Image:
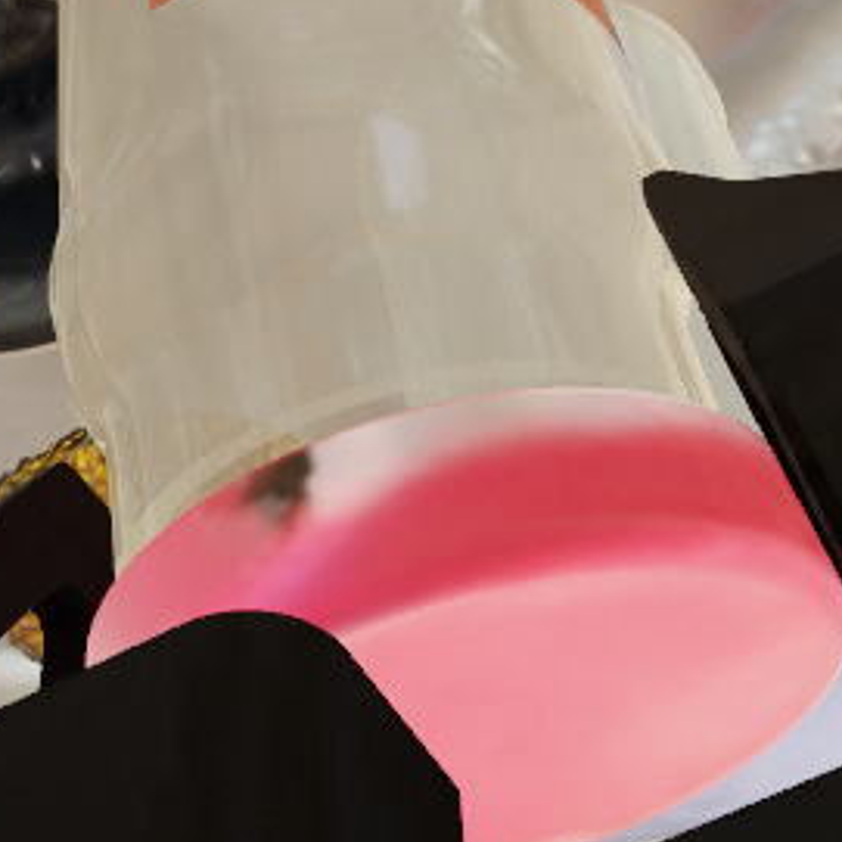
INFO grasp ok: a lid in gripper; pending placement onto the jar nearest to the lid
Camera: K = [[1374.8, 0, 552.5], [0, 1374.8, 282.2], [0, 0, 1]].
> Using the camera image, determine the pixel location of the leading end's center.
[455, 603]

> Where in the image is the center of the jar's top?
[440, 551]

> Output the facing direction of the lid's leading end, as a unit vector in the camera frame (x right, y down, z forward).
[-0.25, -0.71, 0.65]

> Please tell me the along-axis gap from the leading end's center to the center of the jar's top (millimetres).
6.1 mm

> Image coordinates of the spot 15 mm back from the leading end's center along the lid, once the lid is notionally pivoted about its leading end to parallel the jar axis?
[486, 745]

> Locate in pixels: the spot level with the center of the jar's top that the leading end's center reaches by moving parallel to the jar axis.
[443, 550]

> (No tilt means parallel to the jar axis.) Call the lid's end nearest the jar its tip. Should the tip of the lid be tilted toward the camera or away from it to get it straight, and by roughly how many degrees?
Toward the camera, 3°

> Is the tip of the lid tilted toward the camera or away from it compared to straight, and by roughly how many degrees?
Away from the camera, 3°
